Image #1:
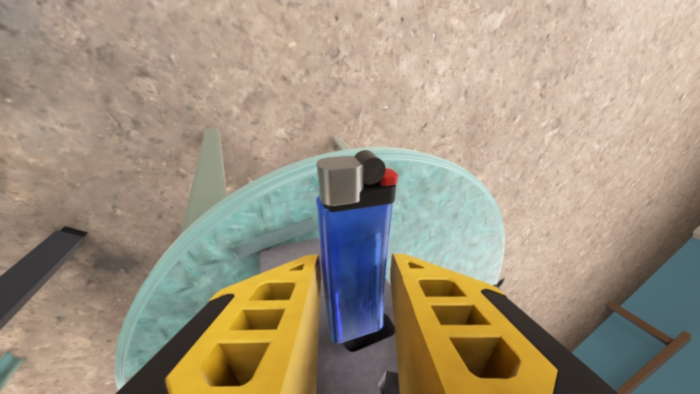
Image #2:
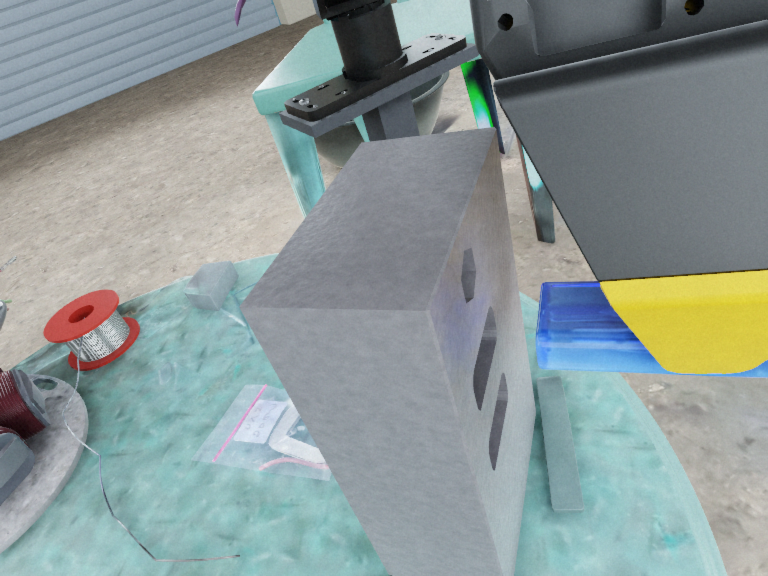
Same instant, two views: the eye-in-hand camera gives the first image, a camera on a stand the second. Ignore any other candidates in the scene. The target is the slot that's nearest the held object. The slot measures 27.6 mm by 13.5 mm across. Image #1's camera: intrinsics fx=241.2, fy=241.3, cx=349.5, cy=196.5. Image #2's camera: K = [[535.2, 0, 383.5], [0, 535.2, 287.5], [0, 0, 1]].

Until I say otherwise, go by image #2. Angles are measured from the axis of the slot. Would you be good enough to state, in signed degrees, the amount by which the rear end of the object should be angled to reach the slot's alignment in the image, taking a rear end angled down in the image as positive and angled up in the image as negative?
+2°
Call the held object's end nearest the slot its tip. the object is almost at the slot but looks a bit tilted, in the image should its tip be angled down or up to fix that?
its tip should be angled up.
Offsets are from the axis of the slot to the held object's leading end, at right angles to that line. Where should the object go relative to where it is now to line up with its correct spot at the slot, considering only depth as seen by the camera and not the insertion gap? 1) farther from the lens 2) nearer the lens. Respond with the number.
2
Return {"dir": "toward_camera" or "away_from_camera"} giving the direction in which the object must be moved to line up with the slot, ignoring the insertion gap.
{"dir": "toward_camera"}
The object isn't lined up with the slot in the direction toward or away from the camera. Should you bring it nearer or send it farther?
Nearer
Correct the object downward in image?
Yes
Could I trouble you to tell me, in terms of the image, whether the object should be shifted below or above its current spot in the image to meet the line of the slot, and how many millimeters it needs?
Below, 8 mm
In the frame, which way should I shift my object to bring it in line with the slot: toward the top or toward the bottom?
bottom
